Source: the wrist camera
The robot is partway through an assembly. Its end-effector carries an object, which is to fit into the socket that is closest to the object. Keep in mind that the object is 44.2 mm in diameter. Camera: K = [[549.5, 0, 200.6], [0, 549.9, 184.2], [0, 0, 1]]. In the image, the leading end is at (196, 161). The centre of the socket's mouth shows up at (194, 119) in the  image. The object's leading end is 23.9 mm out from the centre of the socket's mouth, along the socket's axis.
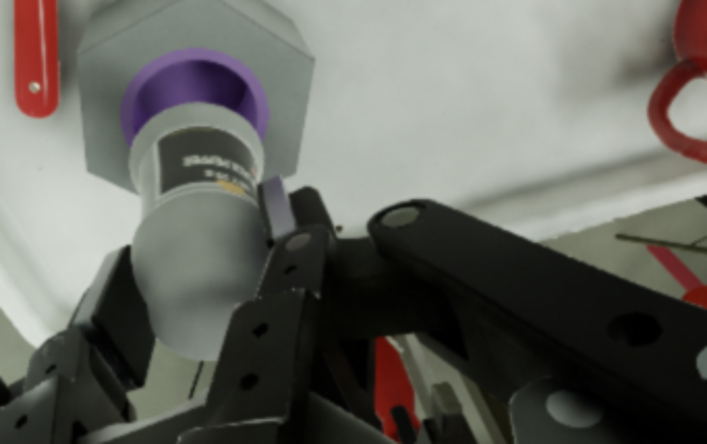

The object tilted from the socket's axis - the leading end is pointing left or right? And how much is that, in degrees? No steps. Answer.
0°
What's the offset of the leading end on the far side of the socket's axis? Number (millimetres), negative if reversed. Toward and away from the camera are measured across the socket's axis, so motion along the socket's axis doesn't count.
3
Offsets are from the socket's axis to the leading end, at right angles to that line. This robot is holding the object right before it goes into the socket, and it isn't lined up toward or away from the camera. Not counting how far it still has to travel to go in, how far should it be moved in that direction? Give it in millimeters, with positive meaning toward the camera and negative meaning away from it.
+3 mm
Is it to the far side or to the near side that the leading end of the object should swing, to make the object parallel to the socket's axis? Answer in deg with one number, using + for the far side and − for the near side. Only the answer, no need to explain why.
0
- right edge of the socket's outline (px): (257, 114)
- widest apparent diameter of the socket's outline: 126 px
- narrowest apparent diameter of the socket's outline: 112 px
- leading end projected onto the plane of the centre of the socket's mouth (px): (194, 127)
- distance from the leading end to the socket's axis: 3 mm
